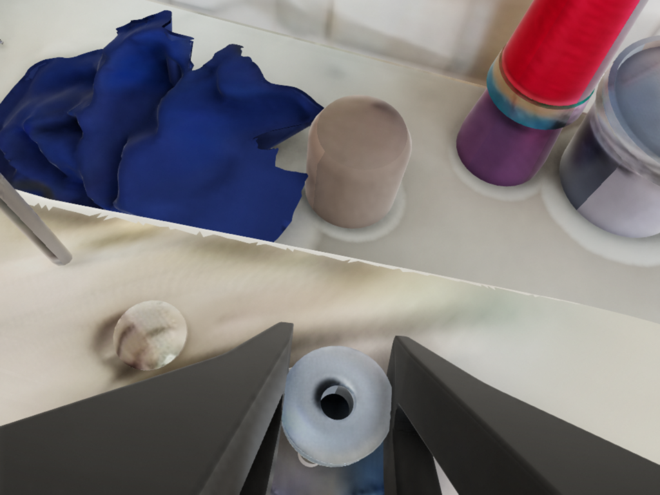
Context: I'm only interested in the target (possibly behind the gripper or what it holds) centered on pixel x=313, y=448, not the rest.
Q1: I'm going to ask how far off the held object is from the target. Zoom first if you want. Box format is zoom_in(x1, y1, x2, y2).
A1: zoom_in(250, 330, 410, 490)
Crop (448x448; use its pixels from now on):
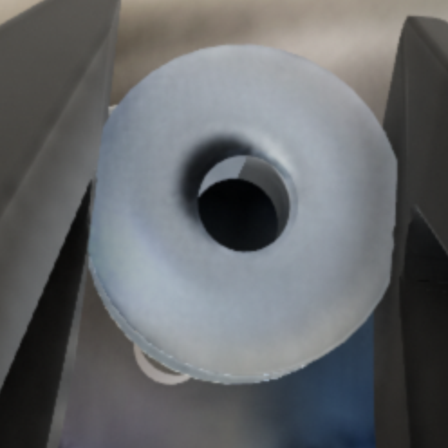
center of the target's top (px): [177, 331]
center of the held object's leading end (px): [234, 223]
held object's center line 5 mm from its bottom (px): [240, 211]
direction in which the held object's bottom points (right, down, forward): [-0.07, 0.42, 0.90]
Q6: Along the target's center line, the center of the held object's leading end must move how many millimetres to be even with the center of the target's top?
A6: Can't tell exactly from nearly end-on: about 0 to 8 mm. A side view would settle it.
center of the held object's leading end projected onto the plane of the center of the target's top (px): [231, 227]
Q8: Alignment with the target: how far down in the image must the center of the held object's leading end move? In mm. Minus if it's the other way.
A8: 7.0
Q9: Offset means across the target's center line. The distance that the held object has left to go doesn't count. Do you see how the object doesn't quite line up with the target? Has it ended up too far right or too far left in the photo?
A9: It's ended up too far right.
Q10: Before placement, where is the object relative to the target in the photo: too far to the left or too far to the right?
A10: It's too far to the right.
